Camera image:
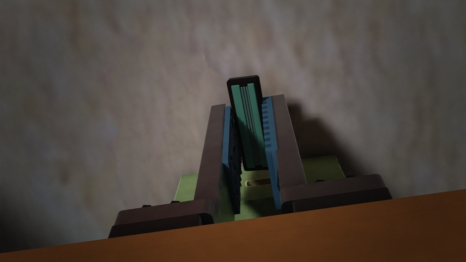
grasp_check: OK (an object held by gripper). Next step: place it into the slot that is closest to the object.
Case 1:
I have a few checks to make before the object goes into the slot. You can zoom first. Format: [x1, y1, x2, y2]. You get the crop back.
[160, 40, 340, 220]
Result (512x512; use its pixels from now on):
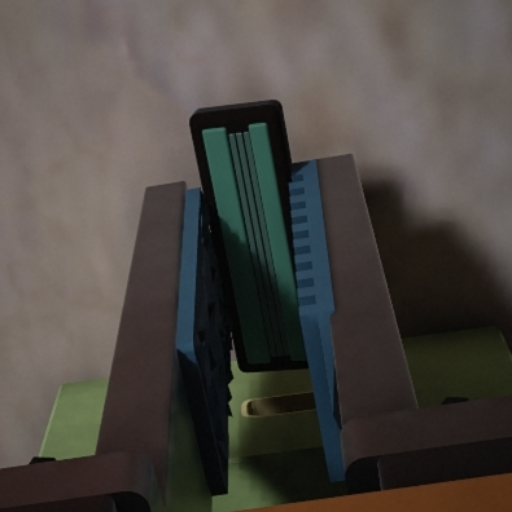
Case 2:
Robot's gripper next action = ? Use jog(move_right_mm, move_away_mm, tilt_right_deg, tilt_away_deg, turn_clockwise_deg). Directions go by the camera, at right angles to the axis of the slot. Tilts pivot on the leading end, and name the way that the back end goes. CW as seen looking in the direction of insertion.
jog(0.5, 1.8, 2, 4, -11)
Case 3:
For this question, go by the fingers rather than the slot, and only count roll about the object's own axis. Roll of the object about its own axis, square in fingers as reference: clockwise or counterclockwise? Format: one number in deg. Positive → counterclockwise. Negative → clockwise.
-10
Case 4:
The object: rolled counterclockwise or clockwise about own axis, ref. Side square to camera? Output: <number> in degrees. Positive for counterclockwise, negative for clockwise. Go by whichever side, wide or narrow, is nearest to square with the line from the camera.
-14
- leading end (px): [282, 365]
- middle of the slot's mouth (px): [291, 403]
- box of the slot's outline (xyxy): [246, 390, 337, 415]
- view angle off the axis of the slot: 65°
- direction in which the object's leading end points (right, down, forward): [0.18, 0.90, 0.39]
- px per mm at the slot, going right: 6.8
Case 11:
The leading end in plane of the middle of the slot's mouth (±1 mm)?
no
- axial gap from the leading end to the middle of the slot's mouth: 7.0 mm
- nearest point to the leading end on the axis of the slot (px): [285, 360]
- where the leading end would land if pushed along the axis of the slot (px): [289, 409]
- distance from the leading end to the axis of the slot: 1.9 mm
